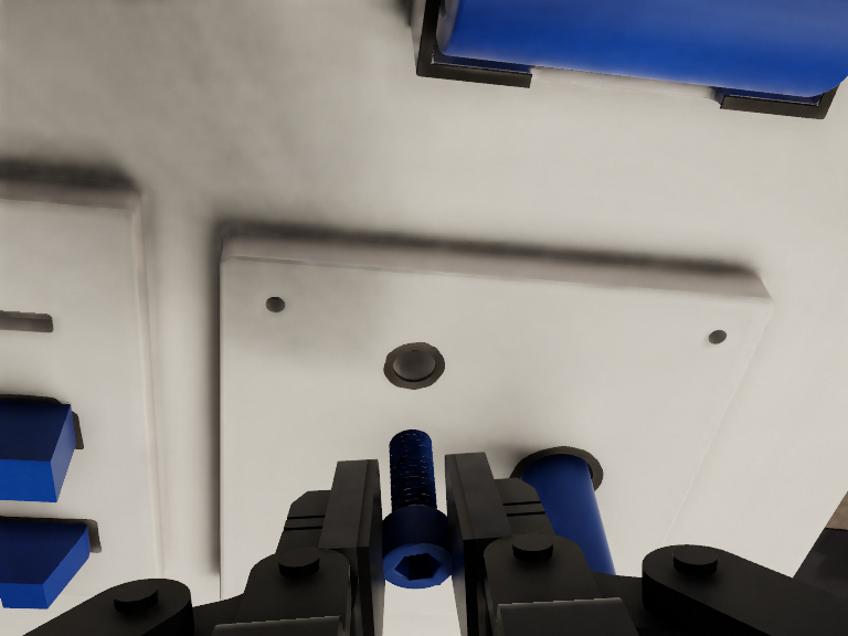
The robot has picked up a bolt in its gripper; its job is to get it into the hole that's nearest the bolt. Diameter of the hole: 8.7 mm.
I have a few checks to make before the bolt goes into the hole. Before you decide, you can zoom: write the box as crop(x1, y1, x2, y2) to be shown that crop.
crop(210, 280, 540, 610)
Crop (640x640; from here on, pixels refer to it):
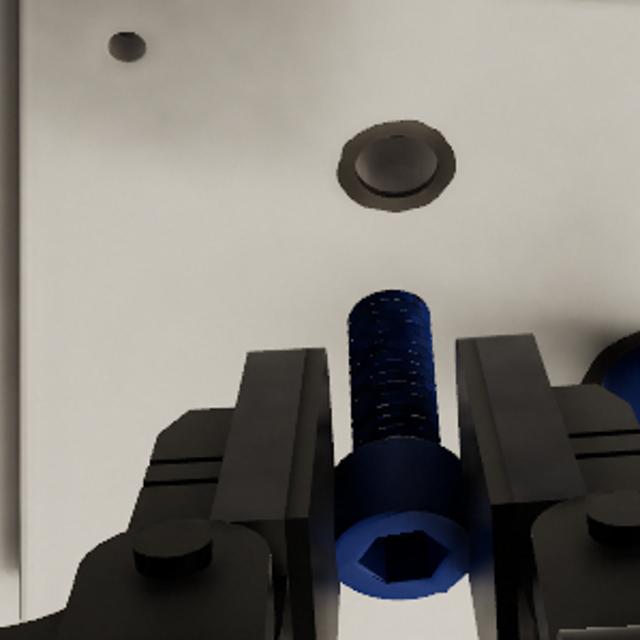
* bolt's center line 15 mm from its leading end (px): [396, 435]
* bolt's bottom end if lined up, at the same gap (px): [406, 303]
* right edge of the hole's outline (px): [438, 164]
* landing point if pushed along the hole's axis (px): [380, 179]
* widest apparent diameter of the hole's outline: 83 px
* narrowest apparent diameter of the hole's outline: 62 px
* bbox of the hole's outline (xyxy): [355, 135, 438, 198]
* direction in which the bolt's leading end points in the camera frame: [-0.06, -0.62, 0.78]
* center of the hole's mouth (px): [396, 167]
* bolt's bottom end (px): [388, 315]

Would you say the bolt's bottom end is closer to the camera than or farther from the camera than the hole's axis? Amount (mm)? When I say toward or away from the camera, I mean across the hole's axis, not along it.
1.6 mm farther

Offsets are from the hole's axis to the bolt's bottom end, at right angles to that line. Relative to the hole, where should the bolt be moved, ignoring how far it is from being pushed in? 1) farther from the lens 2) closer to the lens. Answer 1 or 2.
2
